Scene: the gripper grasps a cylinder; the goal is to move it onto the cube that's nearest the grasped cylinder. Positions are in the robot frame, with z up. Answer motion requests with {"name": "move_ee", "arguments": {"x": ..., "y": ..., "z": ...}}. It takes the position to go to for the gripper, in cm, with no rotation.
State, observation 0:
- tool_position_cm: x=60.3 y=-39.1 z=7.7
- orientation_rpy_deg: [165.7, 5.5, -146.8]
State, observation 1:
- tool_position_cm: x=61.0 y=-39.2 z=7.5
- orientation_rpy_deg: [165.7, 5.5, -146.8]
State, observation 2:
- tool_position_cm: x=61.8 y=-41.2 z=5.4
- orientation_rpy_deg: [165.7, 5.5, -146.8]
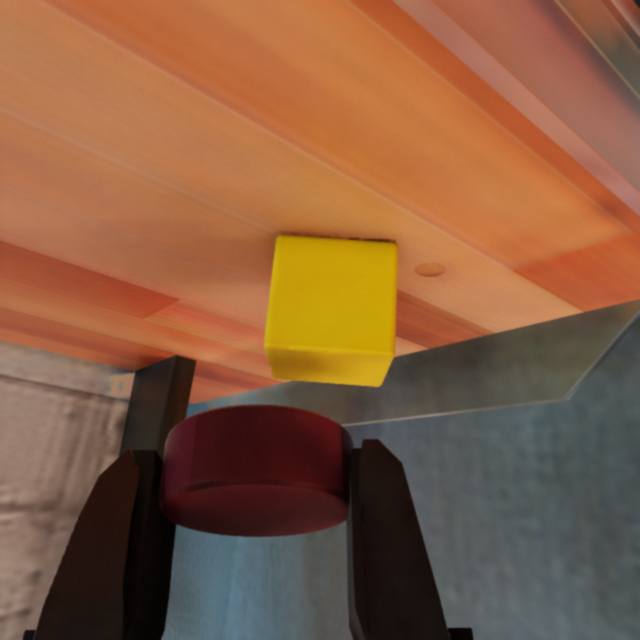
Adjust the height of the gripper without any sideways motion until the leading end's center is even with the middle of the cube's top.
{"name": "move_ee", "arguments": {"x": 61.8, "y": -41.2, "z": 3.5}}
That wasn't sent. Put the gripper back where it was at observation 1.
{"name": "move_ee", "arguments": {"x": 61.0, "y": -39.2, "z": 7.5}}
